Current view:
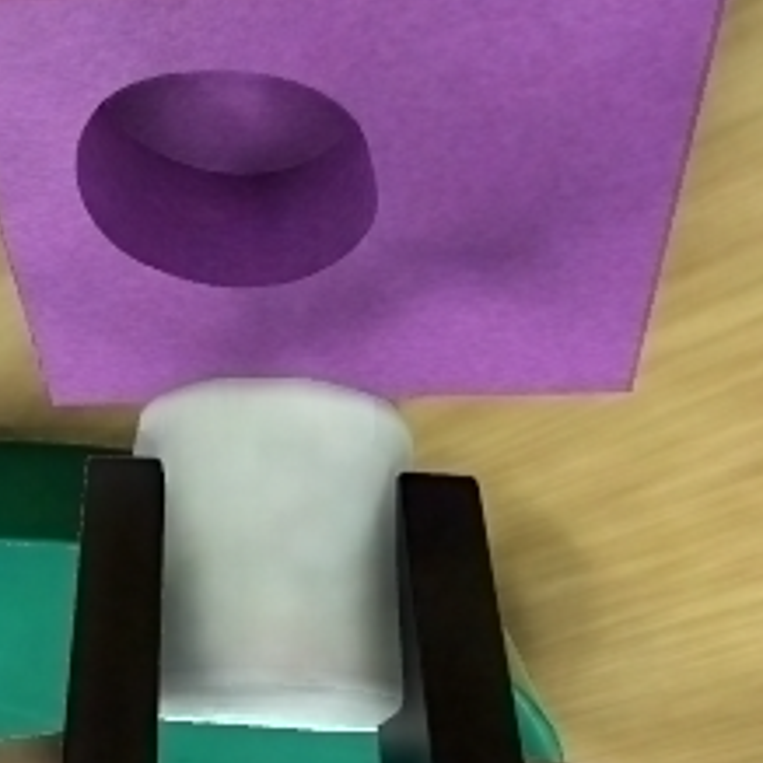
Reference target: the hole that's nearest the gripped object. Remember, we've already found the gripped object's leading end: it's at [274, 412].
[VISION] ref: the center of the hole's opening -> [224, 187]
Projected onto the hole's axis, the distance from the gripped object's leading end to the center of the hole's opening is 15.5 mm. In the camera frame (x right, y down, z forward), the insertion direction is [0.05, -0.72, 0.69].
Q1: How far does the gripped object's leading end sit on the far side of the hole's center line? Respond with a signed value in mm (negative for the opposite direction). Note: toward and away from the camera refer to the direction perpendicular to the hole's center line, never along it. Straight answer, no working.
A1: 16.5
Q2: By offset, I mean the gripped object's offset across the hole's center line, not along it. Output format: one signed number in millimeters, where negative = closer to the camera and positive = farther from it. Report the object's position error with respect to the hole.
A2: 16.5
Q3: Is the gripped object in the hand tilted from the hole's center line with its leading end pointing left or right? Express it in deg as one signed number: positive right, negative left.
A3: 1
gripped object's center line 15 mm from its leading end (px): [271, 562]
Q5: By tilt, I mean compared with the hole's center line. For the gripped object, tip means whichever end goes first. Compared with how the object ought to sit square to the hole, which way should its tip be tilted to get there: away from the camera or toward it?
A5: Away from the camera
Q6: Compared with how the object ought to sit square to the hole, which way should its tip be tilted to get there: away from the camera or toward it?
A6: Away from the camera
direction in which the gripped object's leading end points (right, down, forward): [0.05, -0.89, 0.46]
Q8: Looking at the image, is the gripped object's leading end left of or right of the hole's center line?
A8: right
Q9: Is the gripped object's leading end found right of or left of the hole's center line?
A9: right
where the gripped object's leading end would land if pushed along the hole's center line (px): [274, 293]
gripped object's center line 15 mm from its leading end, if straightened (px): [275, 546]
